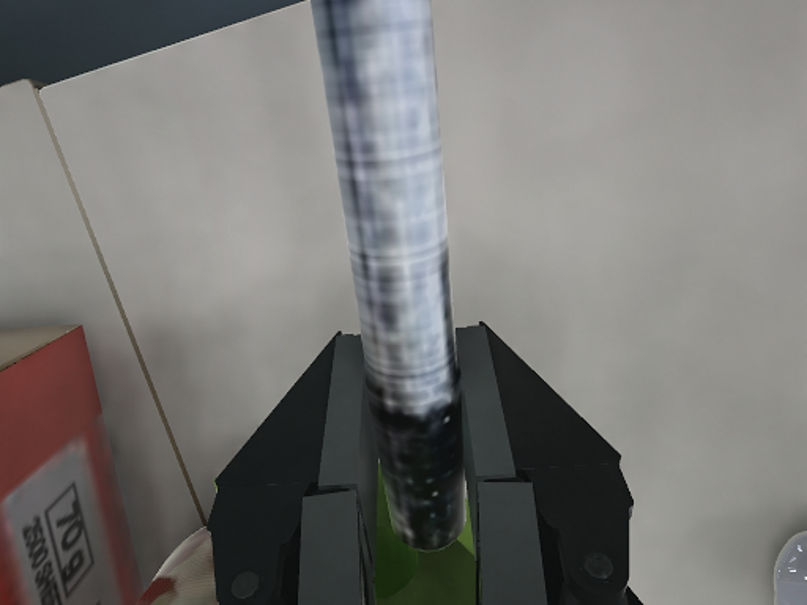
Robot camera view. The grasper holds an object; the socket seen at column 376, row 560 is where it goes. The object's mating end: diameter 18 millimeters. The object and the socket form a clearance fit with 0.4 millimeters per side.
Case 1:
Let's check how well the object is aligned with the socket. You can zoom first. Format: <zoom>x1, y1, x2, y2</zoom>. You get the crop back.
<zoom>220, 205, 620, 605</zoom>
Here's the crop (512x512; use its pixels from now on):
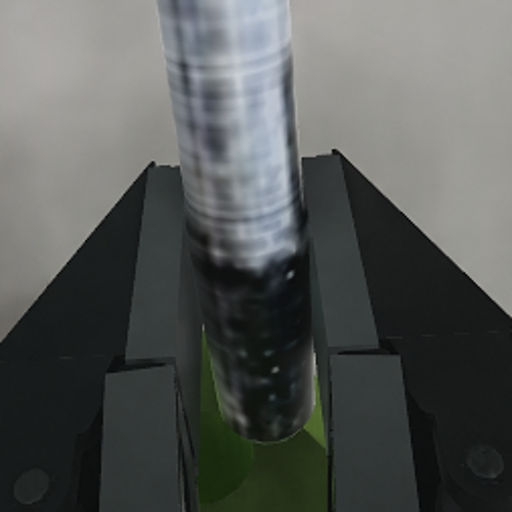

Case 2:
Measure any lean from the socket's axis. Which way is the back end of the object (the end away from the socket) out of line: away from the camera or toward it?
Away from the camera

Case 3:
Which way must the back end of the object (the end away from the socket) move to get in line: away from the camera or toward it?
Toward it

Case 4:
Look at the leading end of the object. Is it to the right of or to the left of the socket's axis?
Right

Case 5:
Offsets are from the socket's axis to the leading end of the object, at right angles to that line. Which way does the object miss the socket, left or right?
right

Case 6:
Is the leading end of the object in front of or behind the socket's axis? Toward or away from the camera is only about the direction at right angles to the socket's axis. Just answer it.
Behind

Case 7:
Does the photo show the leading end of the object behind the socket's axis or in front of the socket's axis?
Behind

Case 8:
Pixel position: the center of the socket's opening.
x=199, y=455

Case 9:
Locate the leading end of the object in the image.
x=268, y=413

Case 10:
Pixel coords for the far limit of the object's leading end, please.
x=261, y=382

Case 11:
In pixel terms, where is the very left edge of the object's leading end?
x=226, y=420

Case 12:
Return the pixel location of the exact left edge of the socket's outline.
x=144, y=465

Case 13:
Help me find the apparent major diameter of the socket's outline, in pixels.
111 px

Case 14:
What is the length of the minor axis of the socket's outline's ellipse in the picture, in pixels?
91 px

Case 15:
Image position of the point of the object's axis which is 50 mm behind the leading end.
x=241, y=169

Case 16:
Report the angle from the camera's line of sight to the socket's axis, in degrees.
39°

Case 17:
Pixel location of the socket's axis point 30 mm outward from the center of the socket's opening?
x=174, y=324

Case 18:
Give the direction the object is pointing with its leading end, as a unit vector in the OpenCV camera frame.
[0.10, 0.89, 0.44]

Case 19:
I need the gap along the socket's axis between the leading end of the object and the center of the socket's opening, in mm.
2.5 mm

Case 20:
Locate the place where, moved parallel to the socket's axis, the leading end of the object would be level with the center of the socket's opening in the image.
x=269, y=423

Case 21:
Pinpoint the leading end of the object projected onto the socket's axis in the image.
x=197, y=445
